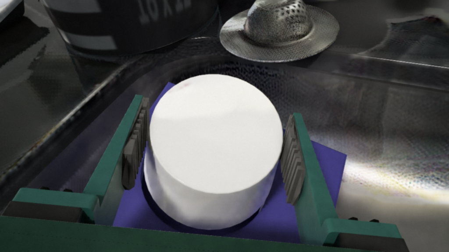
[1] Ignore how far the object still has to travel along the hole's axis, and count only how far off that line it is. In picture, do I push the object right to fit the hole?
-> No

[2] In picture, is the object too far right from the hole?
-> Yes

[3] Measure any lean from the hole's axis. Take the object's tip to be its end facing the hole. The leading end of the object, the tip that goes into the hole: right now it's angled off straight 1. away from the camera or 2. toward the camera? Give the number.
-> 1
